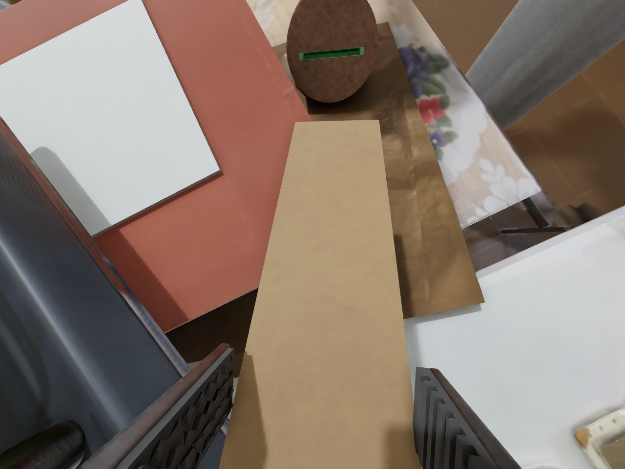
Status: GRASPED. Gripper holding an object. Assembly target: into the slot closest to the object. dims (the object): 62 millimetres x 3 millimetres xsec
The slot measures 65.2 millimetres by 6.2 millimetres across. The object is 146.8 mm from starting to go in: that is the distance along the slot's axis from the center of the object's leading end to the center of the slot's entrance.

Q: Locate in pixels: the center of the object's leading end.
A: x=336, y=122

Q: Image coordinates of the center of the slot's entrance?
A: x=331, y=53

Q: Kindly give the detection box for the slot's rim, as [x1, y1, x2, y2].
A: [302, 47, 360, 59]

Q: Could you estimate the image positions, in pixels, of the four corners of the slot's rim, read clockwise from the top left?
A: x=302, y=53, x=360, y=47, x=359, y=54, x=303, y=59

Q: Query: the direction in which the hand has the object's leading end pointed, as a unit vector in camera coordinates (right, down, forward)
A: [0.09, -0.87, 0.49]

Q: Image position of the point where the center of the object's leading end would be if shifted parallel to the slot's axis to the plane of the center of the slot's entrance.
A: x=331, y=54

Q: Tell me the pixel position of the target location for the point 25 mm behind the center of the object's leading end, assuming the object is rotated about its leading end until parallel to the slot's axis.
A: x=337, y=142

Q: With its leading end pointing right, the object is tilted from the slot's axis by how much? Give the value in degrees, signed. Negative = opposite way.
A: 4

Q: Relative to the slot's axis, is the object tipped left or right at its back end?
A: Left

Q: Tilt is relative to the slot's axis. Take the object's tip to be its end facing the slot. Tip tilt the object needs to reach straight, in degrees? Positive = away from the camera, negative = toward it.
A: +3°

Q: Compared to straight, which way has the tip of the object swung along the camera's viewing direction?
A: Toward the camera
